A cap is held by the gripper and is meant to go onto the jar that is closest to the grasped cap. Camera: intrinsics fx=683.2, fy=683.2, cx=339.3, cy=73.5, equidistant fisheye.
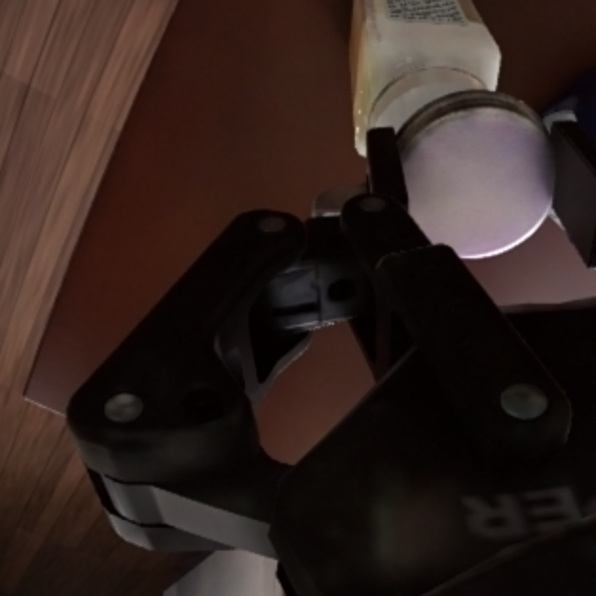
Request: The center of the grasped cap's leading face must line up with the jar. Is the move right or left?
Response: left

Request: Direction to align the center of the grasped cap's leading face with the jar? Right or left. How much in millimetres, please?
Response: left, 6 mm

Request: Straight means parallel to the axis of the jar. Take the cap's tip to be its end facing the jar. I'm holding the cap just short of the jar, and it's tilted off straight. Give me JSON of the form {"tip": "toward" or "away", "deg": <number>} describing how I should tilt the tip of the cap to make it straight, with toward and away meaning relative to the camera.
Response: {"tip": "toward", "deg": 6}

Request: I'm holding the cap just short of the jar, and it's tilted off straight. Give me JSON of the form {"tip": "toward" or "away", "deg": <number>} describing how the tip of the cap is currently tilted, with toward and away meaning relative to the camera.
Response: {"tip": "away", "deg": 6}

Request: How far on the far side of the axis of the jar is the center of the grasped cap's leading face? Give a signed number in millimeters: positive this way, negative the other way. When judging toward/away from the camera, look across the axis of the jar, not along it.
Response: 0
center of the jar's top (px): [439, 144]
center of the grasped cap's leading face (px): [470, 168]
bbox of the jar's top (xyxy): [370, 82, 506, 199]
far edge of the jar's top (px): [455, 196]
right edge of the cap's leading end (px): [551, 141]
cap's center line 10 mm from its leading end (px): [477, 187]
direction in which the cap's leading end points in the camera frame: [-0.01, -0.33, 0.94]
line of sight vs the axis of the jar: 33°
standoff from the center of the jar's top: 17 mm
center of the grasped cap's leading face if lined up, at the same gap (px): [448, 177]
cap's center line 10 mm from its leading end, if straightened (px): [477, 191]
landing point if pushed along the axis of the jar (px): [459, 136]
